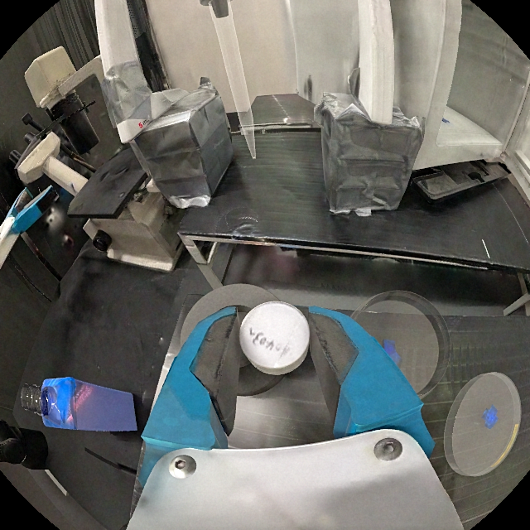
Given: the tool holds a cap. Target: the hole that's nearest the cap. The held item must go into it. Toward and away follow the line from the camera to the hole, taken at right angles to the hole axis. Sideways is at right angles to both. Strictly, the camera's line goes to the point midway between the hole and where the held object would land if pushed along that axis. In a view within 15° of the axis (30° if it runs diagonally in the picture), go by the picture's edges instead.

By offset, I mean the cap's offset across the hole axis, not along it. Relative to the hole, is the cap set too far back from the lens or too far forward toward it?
Too far forward toward the lens, 22 mm.
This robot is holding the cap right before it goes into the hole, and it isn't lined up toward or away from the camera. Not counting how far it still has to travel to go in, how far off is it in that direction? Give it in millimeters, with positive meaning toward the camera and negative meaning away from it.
+22 mm
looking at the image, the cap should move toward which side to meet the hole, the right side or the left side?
the left side
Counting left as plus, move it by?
21 mm
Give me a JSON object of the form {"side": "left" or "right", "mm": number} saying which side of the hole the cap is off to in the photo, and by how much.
{"side": "right", "mm": 21}
